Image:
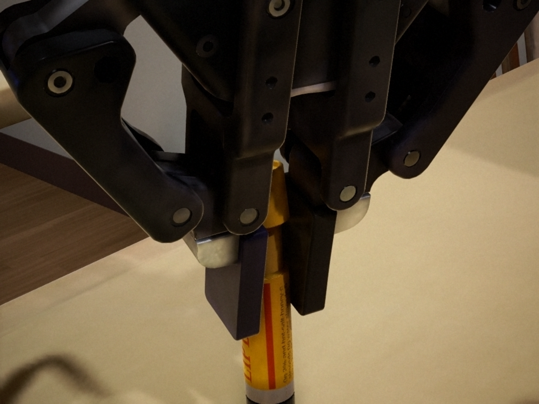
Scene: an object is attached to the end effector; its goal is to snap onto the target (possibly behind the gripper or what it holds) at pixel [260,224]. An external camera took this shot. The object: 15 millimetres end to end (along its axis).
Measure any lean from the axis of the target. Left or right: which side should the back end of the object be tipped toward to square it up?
Right

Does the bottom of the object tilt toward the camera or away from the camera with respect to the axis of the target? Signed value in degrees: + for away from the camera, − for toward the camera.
-8

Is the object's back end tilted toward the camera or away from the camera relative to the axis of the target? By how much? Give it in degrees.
Away, 8 deg

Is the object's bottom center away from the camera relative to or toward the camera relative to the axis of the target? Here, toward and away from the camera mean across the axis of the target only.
Toward

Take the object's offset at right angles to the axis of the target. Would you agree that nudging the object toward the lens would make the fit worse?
Yes
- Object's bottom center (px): (261, 221)
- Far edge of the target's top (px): (259, 215)
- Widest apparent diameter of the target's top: 41 px
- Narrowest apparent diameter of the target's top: 18 px
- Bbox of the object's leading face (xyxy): [234, 212, 289, 230]
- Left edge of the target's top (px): (239, 225)
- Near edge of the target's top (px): (260, 233)
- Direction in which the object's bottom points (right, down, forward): [0.12, 0.95, 0.28]
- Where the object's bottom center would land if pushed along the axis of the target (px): (262, 228)
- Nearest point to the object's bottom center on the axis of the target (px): (259, 216)
